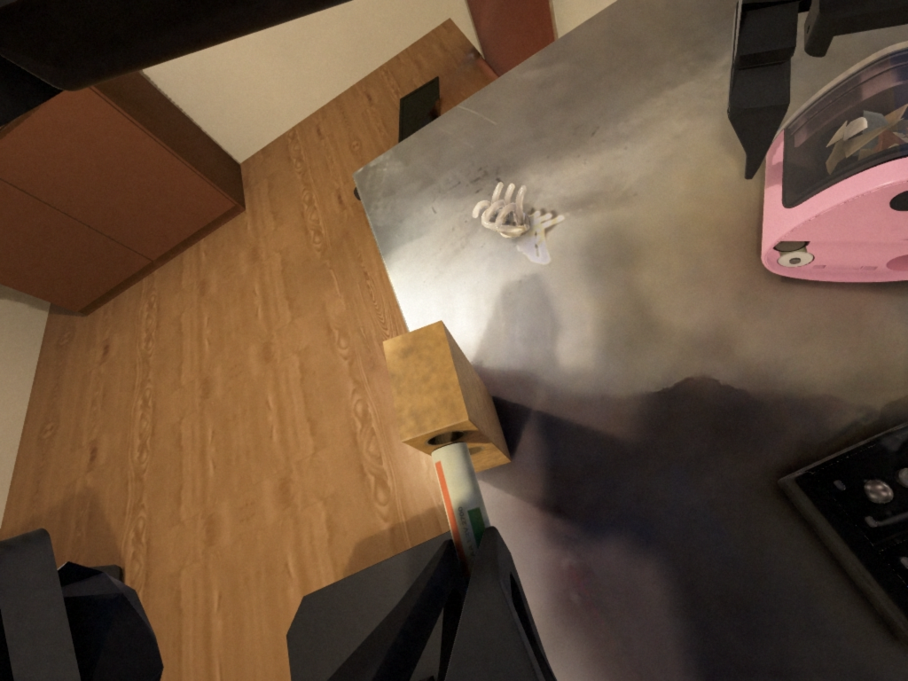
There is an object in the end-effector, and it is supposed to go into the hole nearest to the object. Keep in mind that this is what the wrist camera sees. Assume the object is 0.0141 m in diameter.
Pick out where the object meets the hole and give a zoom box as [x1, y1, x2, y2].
[360, 380, 580, 600]
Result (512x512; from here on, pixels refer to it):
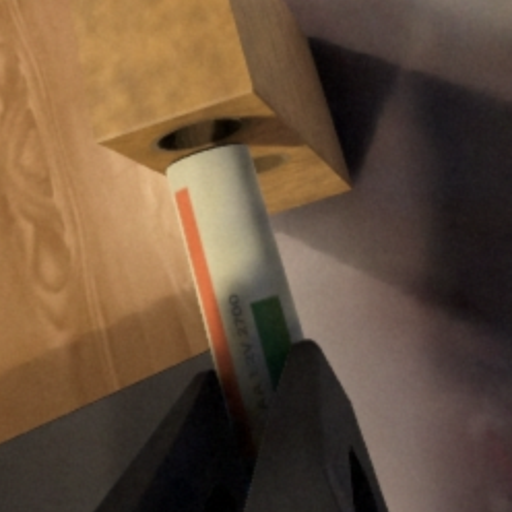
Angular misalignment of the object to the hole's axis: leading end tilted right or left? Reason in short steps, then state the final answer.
Leading end at (206, 154)
30 mm back along its center line: (259, 347)
If it were straight, that would be at (252, 349)
The difference has a component of 6.5 px right
At about 6.64 px/mm, that's 6.5 / 6.64 = 1.0 mm
Its rear end leans asin(1.0 / 30) = 2° that way, so its leading end points left
=> left
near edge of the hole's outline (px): (197, 122)
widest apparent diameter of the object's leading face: 85 px
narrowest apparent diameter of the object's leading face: 17 px
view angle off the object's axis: 79°
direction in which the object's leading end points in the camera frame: [-0.27, -0.86, 0.43]
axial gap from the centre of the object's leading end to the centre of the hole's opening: 4.4 mm
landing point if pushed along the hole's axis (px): (200, 128)
